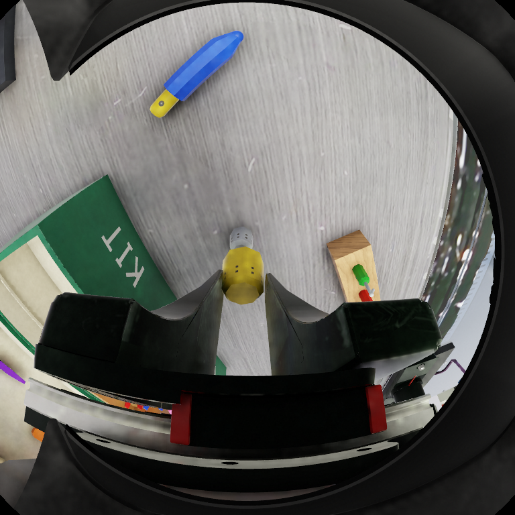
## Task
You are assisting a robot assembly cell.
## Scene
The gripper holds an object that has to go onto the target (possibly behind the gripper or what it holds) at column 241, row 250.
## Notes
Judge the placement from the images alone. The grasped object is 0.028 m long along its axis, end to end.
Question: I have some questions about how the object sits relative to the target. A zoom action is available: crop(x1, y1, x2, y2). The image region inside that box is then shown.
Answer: crop(180, 210, 290, 320)
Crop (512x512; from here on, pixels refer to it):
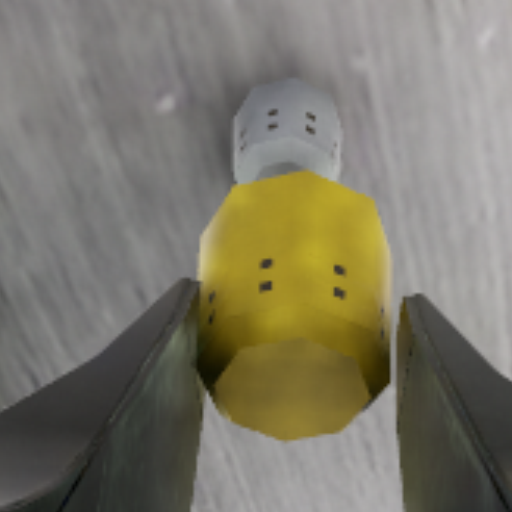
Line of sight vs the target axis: 34°
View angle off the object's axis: 41°
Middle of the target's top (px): [285, 190]
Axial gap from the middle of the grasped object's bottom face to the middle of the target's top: 20.0 mm
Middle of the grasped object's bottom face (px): [296, 244]
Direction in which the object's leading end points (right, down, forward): [-0.03, -0.63, 0.77]
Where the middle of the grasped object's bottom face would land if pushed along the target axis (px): [297, 168]
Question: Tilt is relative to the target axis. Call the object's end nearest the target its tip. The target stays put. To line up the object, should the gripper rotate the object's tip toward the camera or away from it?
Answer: Rotate the tip 4° away from the camera.
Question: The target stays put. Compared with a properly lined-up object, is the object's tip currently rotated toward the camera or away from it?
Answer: The tip is rotated 4° toward the camera.
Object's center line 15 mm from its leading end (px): [294, 318]
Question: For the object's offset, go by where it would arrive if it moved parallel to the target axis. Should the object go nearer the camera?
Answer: No
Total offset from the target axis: 4.6 mm
